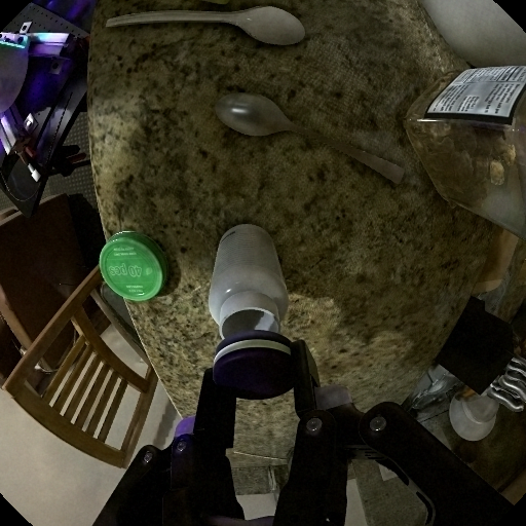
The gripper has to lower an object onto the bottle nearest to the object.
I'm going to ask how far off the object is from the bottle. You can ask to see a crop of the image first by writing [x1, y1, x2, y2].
[200, 290, 320, 410]
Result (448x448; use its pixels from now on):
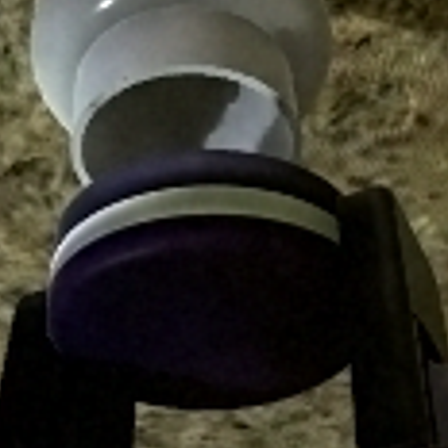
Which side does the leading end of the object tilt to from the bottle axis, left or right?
Right
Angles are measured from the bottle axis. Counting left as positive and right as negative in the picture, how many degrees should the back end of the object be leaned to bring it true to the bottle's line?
-2°
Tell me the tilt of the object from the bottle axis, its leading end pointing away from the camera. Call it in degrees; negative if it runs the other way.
-1
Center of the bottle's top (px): (187, 153)
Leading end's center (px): (209, 251)
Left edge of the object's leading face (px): (56, 253)
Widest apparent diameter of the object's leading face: 308 px
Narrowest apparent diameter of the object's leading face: 185 px
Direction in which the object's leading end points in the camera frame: [-0.04, -0.49, 0.87]
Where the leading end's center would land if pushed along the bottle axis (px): (201, 150)
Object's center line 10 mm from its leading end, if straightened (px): (213, 312)
